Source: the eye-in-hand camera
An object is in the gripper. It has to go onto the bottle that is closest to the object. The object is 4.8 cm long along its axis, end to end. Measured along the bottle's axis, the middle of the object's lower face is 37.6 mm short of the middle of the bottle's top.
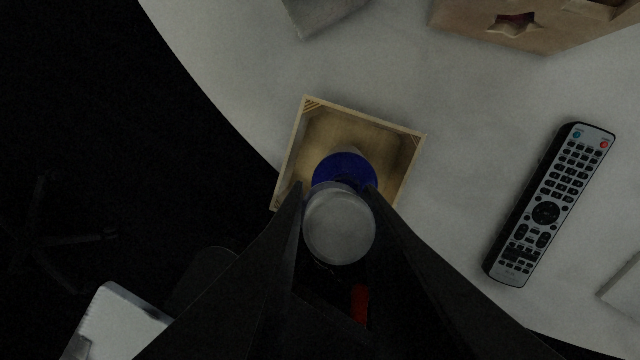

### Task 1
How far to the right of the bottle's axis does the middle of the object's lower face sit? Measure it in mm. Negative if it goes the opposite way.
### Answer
-7
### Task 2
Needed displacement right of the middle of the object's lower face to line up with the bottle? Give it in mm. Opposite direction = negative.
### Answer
7
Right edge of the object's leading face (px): [358, 210]
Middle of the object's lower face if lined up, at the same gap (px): [344, 212]
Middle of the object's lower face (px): [329, 210]
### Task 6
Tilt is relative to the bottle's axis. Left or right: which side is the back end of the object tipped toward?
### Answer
Right
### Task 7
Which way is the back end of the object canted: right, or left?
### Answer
It's canted right.
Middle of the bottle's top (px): [344, 193]
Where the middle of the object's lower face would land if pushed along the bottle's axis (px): [333, 192]
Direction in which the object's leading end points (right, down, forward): [-0.03, 0.01, 1.00]
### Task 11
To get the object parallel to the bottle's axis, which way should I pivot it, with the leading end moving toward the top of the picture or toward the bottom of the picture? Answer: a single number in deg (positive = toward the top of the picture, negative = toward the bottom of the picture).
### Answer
11
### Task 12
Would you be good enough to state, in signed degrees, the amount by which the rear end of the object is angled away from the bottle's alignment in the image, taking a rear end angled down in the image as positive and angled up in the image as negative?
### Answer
-11°
